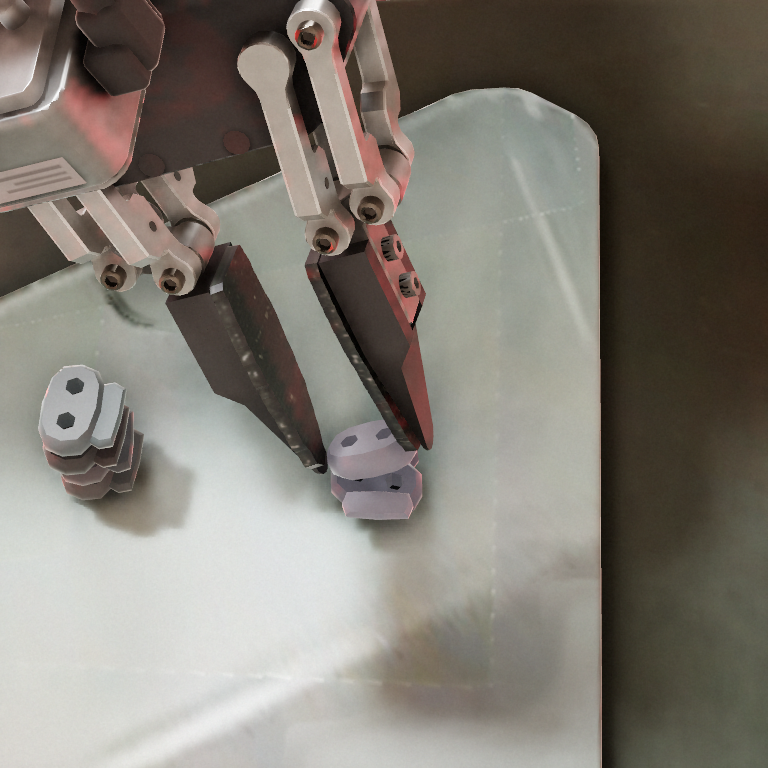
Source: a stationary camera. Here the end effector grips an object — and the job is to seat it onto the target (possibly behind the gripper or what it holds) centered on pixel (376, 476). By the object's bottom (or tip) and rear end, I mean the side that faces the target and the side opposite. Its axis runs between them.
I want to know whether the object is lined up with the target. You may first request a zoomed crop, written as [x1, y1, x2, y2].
[260, 370, 440, 550]
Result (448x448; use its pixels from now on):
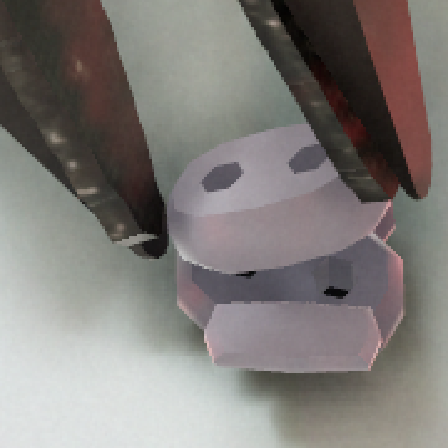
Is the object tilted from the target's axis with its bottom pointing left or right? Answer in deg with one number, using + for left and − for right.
-21.2
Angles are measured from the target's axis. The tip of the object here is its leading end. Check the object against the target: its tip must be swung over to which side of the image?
Left
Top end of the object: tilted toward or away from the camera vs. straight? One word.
away
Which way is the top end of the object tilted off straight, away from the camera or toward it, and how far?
Away from the camera, 30.0 degrees
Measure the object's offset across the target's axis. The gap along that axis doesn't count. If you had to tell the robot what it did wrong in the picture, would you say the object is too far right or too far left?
I'd say it's too far right.
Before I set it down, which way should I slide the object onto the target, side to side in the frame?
Left
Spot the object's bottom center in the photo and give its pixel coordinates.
x=295, y=225
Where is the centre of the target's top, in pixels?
x=289, y=266
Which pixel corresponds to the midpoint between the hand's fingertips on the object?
x=295, y=221
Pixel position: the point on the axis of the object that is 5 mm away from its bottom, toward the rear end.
x=274, y=185
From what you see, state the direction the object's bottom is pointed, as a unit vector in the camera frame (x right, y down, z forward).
[0.39, 0.77, 0.51]
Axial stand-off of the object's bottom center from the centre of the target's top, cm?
0.84 cm
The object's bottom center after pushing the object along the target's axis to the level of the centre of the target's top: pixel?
x=296, y=263
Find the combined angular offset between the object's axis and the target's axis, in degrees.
36.2
